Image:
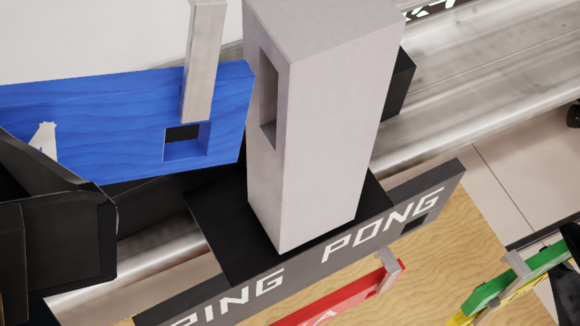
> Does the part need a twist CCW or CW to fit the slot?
It needs a 5.0° twist CW.
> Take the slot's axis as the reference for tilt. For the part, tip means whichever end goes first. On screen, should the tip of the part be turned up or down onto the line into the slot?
up
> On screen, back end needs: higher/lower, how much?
Lower, 13.2°
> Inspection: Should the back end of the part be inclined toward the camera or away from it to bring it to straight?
The back end should be inclined 6.3° away from the camera.
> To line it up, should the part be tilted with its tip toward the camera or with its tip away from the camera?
Tilt it 6.3° with its tip toward the camera.
